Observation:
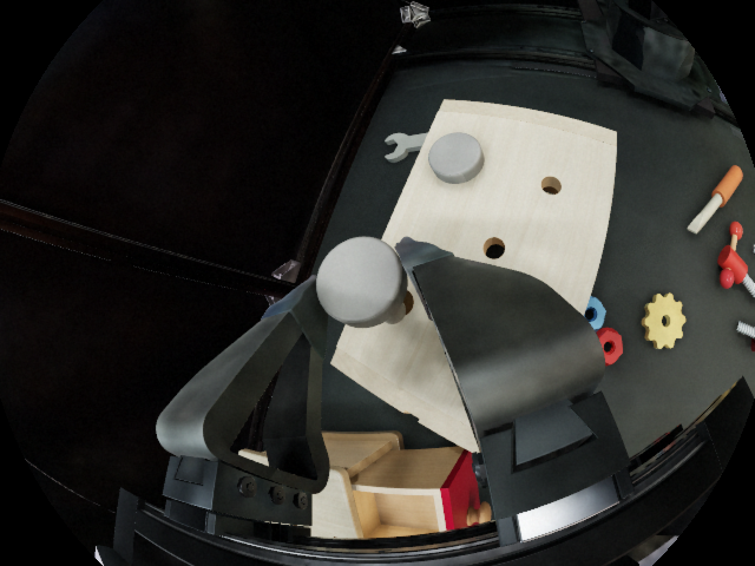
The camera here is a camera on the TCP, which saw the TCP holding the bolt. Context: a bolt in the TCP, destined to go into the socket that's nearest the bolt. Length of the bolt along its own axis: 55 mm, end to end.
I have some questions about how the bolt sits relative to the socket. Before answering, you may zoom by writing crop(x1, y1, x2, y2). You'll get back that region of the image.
crop(310, 230, 450, 370)
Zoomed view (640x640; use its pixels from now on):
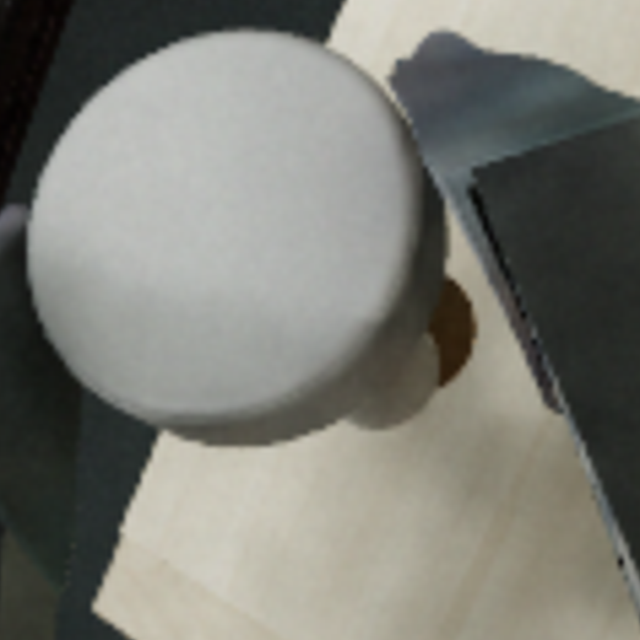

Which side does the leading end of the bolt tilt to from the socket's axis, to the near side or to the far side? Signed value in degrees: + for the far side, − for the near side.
10

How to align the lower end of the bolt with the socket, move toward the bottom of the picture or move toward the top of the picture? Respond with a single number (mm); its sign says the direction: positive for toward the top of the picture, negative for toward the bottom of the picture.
5.8

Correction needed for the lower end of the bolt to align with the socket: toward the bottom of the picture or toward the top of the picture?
up

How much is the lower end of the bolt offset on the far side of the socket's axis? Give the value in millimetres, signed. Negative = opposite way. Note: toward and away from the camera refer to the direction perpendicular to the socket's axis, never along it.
-1.6

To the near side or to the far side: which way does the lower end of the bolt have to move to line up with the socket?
far side

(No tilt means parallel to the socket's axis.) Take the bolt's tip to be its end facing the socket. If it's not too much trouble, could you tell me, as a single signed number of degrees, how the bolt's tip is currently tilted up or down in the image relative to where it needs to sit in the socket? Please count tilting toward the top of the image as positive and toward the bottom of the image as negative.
-11°

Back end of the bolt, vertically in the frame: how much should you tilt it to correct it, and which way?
11°, down
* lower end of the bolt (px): [380, 371]
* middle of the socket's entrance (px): [416, 331]
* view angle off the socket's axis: 25 degrees
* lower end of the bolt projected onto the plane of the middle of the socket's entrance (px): [417, 378]
